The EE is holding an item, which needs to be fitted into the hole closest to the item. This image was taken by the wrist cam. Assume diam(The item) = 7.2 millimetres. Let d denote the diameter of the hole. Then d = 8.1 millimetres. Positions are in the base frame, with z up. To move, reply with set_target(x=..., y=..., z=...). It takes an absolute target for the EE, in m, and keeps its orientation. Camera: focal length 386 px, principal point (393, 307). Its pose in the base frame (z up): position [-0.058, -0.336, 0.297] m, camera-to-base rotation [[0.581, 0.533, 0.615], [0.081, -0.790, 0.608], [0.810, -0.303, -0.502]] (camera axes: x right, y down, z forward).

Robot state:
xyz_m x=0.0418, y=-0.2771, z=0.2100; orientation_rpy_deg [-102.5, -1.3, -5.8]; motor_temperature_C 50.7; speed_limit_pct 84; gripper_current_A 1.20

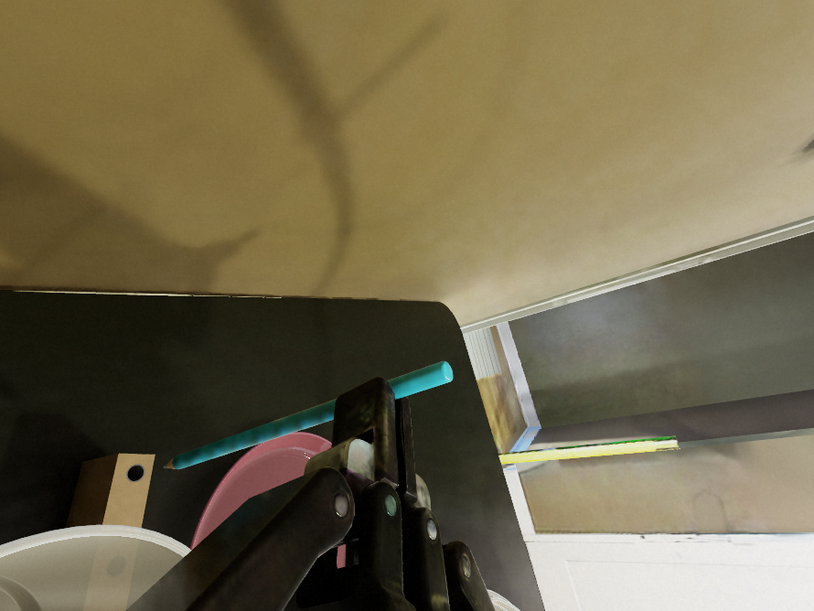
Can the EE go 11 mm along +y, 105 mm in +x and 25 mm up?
set_target(x=0.1468, y=-0.2661, z=0.2350)

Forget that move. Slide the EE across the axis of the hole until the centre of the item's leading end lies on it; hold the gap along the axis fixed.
set_target(x=0.0372, y=-0.2797, z=0.2100)
